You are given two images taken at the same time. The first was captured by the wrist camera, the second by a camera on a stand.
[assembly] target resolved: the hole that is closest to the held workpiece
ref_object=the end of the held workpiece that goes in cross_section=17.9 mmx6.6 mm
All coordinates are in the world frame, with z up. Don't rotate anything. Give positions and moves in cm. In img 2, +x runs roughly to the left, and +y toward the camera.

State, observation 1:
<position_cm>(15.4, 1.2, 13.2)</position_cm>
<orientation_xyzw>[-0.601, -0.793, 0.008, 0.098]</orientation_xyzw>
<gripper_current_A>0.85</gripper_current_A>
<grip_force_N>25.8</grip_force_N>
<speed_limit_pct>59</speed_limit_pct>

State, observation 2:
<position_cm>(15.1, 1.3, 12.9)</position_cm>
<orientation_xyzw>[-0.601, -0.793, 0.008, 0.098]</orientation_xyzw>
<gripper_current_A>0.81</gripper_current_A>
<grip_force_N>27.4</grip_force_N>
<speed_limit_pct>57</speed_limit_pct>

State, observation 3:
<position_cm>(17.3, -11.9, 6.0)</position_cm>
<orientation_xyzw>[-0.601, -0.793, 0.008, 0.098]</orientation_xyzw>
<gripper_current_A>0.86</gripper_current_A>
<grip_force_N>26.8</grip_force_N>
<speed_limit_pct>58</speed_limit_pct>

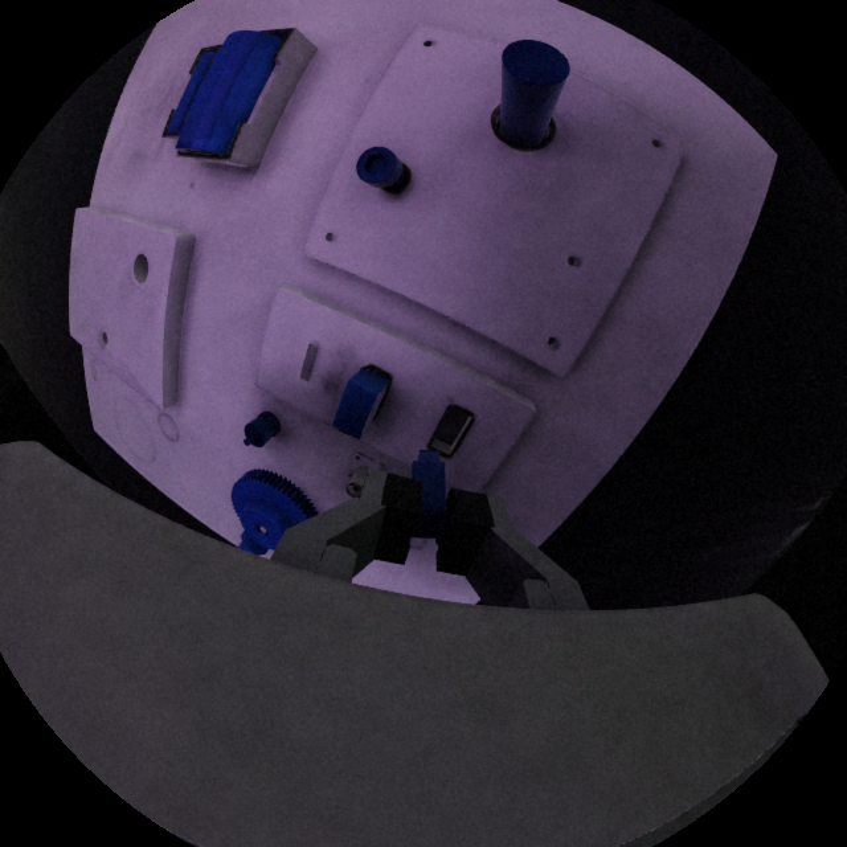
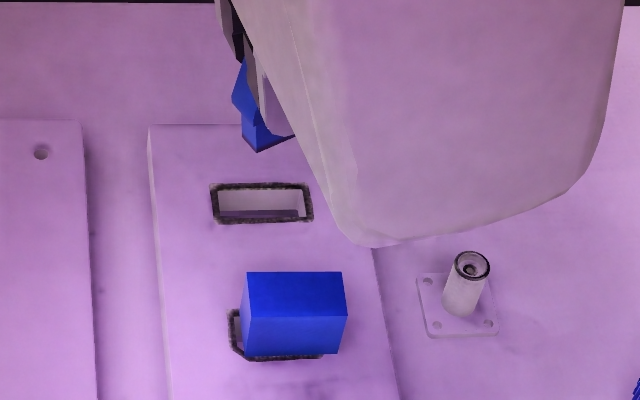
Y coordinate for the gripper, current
-11.9
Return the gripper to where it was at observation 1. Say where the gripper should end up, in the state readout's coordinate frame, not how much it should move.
(15.4, 1.2, 13.2)
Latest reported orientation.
[-0.601, -0.793, 0.008, 0.098]
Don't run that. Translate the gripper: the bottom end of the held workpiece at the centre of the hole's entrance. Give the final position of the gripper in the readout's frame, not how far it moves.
(17.4, -12.2, 3.0)
